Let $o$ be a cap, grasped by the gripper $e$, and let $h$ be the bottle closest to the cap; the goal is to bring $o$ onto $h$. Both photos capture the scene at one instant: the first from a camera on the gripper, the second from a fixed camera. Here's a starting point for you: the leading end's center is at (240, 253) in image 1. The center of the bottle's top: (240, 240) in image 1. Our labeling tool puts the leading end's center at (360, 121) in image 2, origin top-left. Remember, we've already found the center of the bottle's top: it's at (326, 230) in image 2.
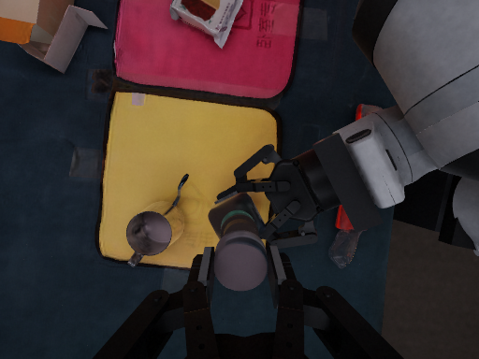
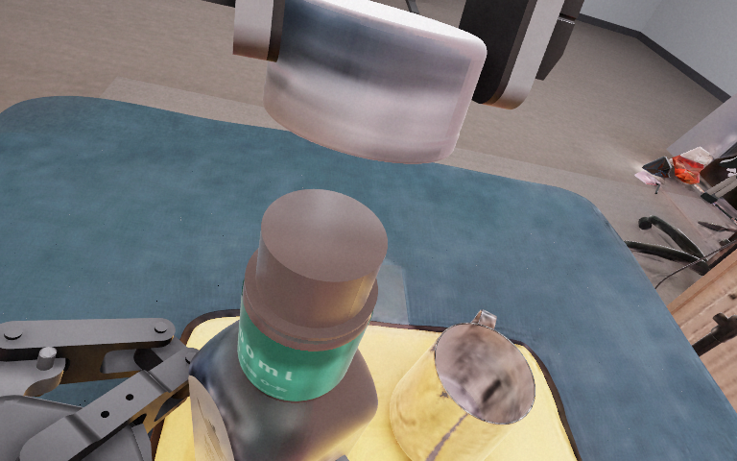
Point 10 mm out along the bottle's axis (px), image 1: (241, 243)
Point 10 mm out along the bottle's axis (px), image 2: (334, 200)
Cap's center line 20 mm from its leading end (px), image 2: (386, 15)
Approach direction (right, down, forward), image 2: [-0.26, 0.70, 0.67]
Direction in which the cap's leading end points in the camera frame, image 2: [-0.24, 0.82, 0.51]
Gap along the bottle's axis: 2.99 cm
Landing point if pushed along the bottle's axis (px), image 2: (331, 225)
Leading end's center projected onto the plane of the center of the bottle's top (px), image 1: (239, 242)

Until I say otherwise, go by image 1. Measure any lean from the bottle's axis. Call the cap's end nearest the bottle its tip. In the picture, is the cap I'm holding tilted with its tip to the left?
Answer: No

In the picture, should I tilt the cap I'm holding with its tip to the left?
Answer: Yes

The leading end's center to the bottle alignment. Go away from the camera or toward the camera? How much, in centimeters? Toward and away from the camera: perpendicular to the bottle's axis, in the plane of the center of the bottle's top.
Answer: Toward, 0.18 cm

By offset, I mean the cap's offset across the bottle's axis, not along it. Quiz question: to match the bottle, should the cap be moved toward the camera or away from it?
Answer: Toward it

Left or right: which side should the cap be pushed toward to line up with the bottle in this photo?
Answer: right

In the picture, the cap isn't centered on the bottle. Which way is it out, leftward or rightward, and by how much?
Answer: Leftward, 1.7 mm

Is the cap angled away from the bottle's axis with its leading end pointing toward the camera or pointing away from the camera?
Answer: Toward
